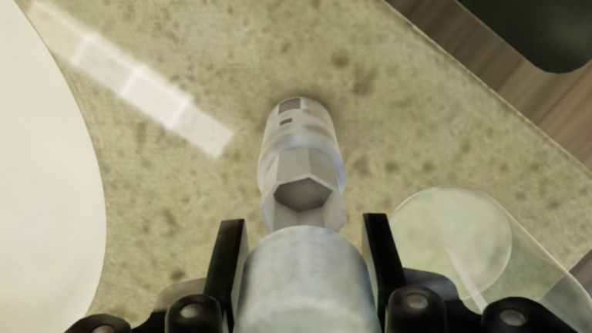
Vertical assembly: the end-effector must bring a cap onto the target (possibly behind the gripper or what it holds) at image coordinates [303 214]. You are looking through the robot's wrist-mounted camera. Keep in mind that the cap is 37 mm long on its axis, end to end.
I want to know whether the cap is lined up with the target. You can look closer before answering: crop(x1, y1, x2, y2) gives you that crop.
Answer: crop(120, 43, 410, 333)
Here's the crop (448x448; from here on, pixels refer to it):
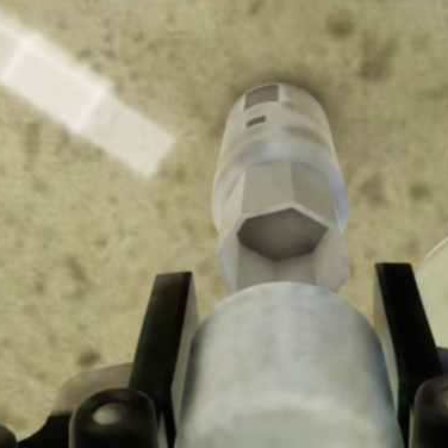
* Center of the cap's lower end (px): (285, 362)
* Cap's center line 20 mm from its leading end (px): (285, 430)
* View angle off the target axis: 24°
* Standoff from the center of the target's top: 3.50 cm
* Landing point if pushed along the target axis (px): (282, 281)
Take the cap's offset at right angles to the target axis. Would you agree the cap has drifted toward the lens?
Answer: No
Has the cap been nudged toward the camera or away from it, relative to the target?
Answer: Away from it
